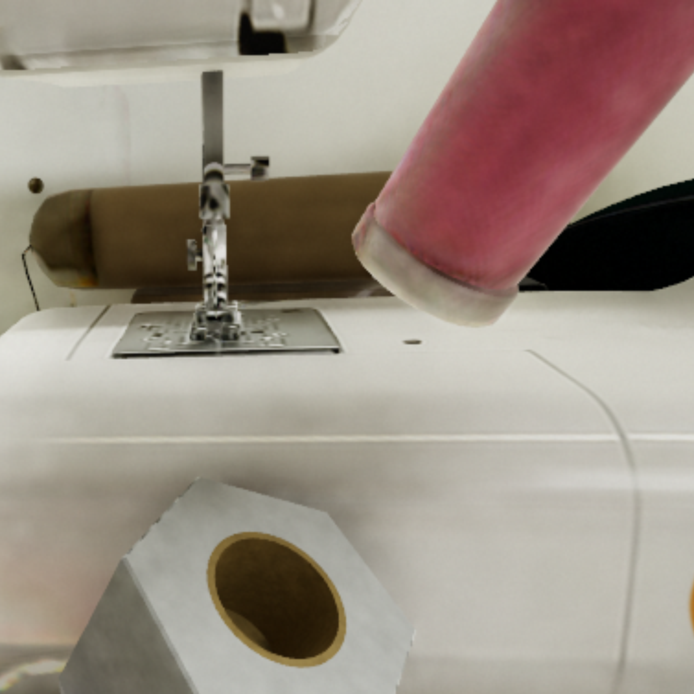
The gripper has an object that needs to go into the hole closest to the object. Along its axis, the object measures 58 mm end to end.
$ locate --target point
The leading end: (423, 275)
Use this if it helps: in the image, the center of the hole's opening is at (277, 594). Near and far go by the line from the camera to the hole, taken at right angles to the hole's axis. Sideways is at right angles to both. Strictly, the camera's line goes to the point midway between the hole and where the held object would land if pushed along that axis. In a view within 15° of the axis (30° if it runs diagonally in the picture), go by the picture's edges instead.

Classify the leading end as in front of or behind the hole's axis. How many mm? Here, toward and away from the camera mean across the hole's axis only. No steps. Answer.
5 mm behind
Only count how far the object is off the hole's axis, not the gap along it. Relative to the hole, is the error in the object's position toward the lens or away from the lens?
Away from the lens
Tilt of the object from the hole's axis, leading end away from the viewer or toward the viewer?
Away
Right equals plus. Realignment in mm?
10 mm
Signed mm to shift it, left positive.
-10 mm
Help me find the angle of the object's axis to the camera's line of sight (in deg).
70
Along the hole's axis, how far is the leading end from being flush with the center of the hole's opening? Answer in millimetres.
54 mm
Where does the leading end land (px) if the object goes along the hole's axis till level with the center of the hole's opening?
(241, 539)
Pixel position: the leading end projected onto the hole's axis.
(487, 333)
